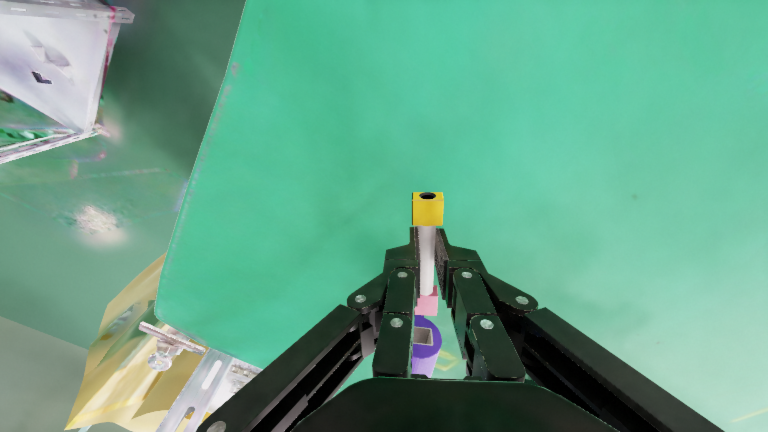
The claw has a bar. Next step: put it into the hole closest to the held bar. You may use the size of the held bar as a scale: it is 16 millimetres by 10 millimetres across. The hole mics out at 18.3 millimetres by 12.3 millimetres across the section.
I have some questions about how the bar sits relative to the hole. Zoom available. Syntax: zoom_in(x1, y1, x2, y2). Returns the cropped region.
zoom_in(350, 230, 480, 360)
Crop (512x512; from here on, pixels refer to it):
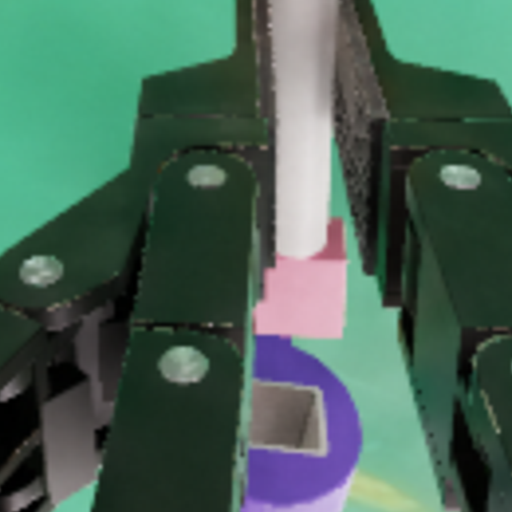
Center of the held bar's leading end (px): (292, 314)
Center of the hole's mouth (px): (267, 414)
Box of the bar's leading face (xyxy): [244, 289, 342, 341]
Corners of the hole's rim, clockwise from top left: (215, 378), (315, 390), (321, 451), (216, 438)
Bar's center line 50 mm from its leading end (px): (299, 72)
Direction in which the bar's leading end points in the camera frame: [0.05, 0.87, 0.49]
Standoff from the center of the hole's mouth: 23.3 mm
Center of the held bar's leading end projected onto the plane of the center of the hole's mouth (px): (270, 403)

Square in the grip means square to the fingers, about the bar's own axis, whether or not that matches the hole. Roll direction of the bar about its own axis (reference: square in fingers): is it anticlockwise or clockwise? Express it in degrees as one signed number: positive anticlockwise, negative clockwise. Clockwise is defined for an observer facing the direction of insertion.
-2

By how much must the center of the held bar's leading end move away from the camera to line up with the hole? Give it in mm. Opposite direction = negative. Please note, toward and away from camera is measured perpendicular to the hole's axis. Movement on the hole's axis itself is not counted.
-2.3

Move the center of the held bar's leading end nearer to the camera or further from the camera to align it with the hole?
Nearer

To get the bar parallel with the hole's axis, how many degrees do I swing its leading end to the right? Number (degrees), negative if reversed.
-9

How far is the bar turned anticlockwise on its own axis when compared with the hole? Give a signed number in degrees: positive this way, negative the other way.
-3

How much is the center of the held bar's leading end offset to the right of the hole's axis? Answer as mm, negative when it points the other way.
0.0

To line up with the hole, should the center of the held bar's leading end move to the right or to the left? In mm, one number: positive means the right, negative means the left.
0.0
